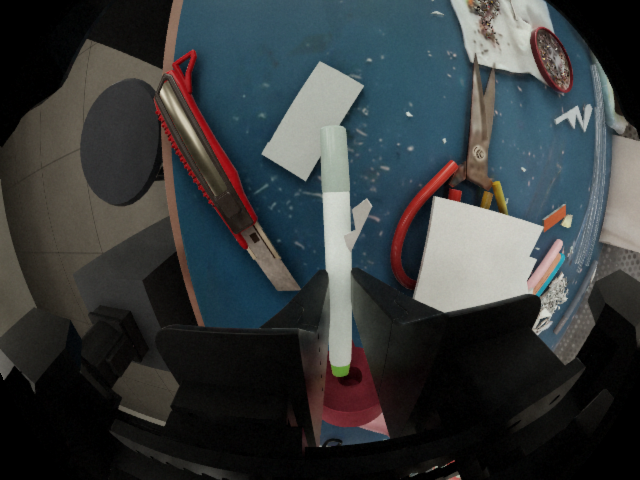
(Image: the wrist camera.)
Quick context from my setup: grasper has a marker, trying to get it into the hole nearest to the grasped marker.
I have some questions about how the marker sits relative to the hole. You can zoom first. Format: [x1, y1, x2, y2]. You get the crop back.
[290, 310, 390, 410]
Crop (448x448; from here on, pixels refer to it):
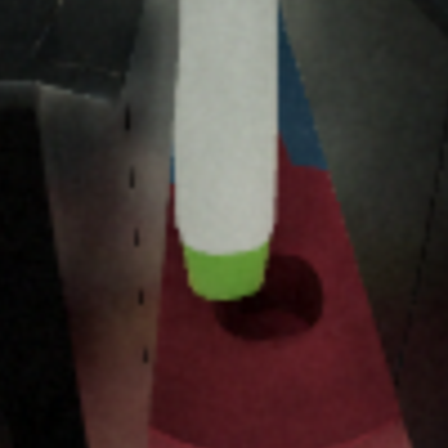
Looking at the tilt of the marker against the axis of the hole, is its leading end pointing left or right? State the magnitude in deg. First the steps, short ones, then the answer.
Leading end at [225, 279]
30 mm back along its center line: [223, 89]
If it were straight, that would be at [223, 112]
The difference has a component of 0.9 px left
At about 9.18 px/mm, that's 0.9 / 9.18 = 0.1 mm
Its rear end leans asin(0.1 / 30) = 0° that way
So: 0 degrees
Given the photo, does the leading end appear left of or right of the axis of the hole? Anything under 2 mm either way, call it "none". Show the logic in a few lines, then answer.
Leading end at [225, 279], hole at [267, 295]
Gap along the axis ≈ 4.2 mm
Pushed straight in, it lands at [225, 297]
Its miss has a component of 41.7 px left
Scale that way ≈ 7.86 px/mm
Offset = 41.7 / 7.86 = 5.3 mm
So: left
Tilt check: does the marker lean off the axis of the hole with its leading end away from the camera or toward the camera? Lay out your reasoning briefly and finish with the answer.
If it were straight, the marker would be seen about 38° from end-on
It's seen about 45° from end-on
Its rear end leans 45 - 38 = 7° away from the camera, so its leading end points toward the camera
So: toward
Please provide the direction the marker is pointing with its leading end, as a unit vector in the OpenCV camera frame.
[0.05, 0.97, 0.22]
